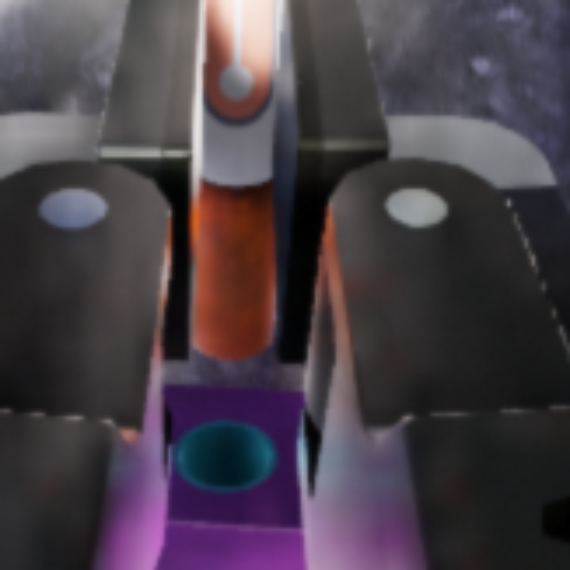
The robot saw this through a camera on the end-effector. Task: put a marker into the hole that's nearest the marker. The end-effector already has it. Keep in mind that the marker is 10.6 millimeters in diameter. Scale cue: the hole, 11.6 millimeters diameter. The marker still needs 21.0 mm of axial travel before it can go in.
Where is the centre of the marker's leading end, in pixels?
(230, 333)
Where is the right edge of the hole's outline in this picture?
(270, 455)
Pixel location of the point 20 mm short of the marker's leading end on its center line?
(234, 192)
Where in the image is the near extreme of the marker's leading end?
(230, 361)
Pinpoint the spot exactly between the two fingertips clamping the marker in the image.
(239, 40)
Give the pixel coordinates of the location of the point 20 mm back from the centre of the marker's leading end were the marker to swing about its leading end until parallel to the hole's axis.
(231, 189)
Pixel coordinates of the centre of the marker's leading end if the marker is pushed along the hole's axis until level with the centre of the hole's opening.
(229, 456)
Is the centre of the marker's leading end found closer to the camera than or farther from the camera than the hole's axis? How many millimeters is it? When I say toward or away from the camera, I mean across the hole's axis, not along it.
0.3 mm closer
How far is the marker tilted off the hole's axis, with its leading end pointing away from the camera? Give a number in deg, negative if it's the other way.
2
